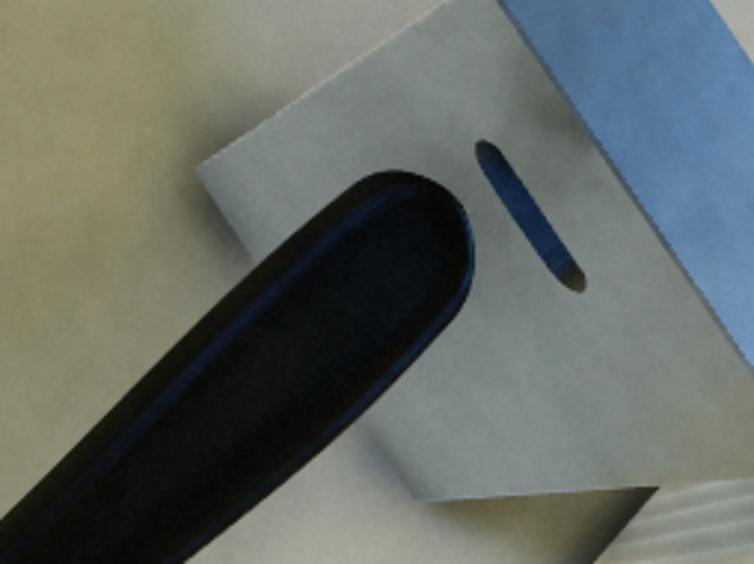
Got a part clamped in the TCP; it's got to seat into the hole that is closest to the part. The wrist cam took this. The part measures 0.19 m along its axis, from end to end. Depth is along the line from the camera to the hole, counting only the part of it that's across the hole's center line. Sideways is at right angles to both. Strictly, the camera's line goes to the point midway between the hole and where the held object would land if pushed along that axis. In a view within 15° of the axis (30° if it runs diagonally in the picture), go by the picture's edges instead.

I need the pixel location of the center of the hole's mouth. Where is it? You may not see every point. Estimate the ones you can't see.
(528, 217)

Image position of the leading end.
(454, 202)

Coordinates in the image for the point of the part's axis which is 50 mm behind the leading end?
(140, 490)

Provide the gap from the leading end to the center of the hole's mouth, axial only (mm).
7.1 mm

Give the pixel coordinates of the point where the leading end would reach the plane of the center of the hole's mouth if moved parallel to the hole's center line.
(492, 172)

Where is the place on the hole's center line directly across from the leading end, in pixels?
(490, 248)

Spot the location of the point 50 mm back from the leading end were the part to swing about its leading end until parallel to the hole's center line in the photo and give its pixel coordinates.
(124, 465)

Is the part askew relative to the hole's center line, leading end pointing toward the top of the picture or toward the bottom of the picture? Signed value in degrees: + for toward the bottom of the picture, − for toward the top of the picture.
-3

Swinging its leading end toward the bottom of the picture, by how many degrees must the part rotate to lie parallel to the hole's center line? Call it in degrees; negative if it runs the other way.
3
